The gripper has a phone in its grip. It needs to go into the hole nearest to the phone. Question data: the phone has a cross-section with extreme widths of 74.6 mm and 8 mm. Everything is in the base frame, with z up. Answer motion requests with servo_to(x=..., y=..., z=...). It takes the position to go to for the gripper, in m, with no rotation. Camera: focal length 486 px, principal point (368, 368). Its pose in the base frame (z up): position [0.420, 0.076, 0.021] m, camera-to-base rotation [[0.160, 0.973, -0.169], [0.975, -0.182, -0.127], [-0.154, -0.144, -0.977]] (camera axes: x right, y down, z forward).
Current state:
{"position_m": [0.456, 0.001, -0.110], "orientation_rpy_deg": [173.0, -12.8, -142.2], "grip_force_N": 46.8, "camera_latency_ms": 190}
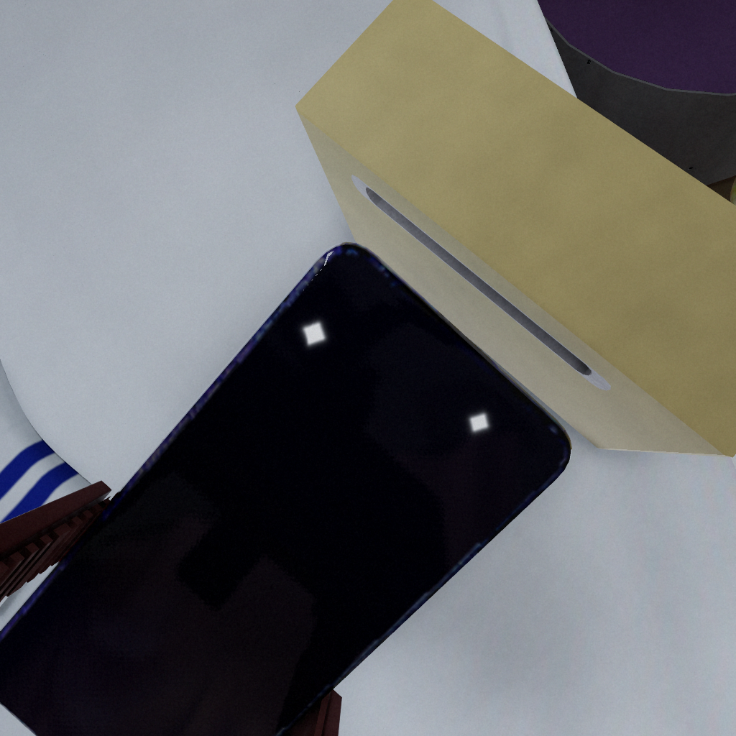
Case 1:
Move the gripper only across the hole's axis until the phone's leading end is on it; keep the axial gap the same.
servo_to(x=0.447, y=-0.006, z=-0.123)
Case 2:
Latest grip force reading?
46.8 N
